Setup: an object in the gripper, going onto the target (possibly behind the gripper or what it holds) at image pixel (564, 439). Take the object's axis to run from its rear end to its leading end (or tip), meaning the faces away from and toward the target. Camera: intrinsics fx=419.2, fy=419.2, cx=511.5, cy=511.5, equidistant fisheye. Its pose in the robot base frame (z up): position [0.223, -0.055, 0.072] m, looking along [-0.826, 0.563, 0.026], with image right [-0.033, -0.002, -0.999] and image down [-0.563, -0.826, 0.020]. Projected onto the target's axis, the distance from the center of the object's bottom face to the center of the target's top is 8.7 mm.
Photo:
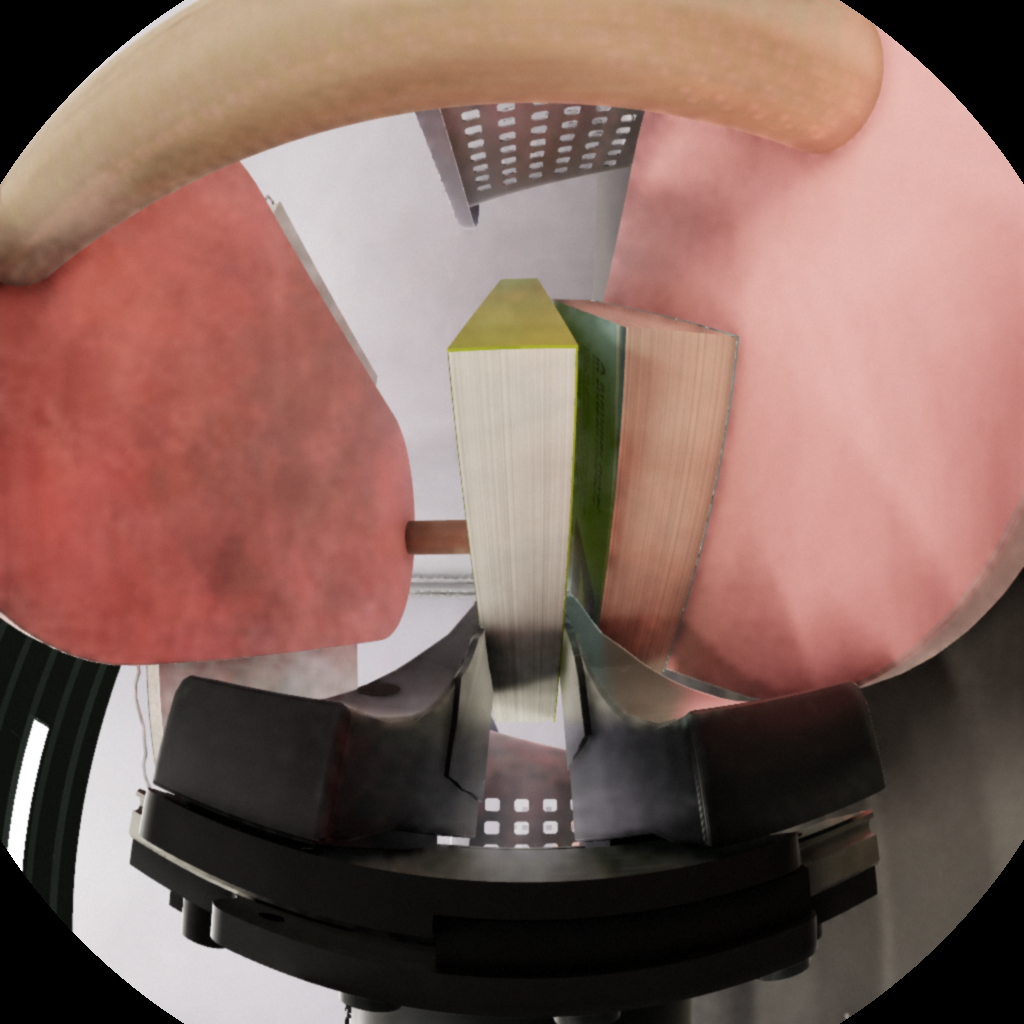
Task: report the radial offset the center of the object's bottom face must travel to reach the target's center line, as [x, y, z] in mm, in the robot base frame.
[-7.5, 6.5, 0.0]

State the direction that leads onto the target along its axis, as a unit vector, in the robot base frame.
[0.00, 0.00, -1.00]

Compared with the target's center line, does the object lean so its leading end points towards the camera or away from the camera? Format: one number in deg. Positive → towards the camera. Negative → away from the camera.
0.7

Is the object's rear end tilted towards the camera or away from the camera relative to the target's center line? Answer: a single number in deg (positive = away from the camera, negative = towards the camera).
0.7

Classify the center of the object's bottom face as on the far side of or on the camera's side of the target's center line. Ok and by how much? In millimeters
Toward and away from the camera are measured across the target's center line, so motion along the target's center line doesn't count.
Hard to tell from this view: probably between 26.0 mm to the camera's side and 6.0 mm to the camera's side. A closer look or another angle would help.

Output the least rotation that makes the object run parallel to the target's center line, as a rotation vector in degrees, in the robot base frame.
[1, 0, 0]

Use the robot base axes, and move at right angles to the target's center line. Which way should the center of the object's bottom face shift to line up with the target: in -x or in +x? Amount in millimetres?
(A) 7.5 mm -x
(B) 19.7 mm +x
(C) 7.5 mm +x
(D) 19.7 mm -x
A

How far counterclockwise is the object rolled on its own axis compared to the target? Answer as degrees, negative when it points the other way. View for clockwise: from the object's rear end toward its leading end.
-4.7

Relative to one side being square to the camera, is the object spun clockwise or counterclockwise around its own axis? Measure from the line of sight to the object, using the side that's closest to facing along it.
clockwise

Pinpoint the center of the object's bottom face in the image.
(547, 438)

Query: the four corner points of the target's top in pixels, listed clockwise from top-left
(548, 298), (621, 325), (581, 712), (548, 470)

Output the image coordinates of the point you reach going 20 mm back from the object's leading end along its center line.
(502, 439)

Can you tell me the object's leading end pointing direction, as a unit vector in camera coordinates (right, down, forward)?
[1.00, -0.02, -0.04]

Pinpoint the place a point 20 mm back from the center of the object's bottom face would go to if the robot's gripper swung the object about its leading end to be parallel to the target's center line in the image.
(502, 439)

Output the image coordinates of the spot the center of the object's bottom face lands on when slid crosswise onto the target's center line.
(545, 440)

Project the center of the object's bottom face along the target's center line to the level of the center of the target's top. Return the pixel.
(566, 438)
